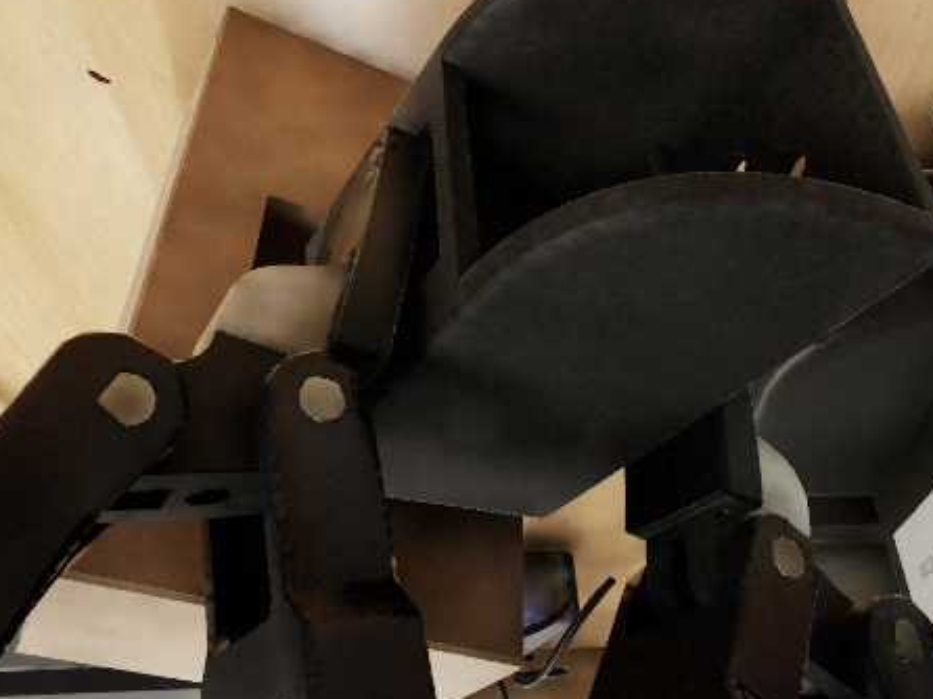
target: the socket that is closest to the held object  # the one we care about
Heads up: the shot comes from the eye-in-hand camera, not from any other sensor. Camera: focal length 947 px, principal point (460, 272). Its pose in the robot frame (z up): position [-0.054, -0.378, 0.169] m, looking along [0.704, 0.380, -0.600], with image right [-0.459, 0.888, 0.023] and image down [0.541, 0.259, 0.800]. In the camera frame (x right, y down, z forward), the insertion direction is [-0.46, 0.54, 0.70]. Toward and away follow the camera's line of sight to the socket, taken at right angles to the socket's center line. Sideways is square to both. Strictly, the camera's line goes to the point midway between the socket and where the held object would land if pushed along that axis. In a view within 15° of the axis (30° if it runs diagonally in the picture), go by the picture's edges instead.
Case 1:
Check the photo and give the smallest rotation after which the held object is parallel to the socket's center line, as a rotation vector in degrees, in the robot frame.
[0, 0, 1]

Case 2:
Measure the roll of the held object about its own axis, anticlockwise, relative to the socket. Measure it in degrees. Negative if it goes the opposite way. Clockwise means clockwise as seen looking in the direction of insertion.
+6

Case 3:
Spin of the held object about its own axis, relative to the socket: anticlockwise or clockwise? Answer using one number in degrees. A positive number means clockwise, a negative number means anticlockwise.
-6

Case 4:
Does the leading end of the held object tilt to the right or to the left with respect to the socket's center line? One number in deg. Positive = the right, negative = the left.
-1

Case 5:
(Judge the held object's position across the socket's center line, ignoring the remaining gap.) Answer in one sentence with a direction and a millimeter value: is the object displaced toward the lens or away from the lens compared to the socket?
It is displaced 7.0 mm toward the lens.

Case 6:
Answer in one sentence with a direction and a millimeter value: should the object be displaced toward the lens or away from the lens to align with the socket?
It should be displaced 7.0 mm away from the lens.

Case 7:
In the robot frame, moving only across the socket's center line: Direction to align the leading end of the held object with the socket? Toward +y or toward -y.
-y

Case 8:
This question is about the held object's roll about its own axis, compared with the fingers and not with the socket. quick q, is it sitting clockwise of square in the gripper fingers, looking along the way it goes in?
no

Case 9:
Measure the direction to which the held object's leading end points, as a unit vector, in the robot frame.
[1.00, -0.02, 0.00]

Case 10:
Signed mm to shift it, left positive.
12.7 mm

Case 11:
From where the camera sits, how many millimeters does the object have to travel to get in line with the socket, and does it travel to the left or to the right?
12.7 mm, to the left

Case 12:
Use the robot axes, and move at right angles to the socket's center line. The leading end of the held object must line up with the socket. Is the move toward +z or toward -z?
-z
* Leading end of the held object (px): (423, 379)
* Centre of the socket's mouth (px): (369, 331)
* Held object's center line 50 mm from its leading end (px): (590, 209)
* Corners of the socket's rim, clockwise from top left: (268, 193), (483, 269), (478, 480), (220, 412)
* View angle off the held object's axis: 39°
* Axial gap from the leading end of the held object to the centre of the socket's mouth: 8.3 mm
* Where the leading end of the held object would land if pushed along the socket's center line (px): (402, 401)
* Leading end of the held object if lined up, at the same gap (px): (387, 308)
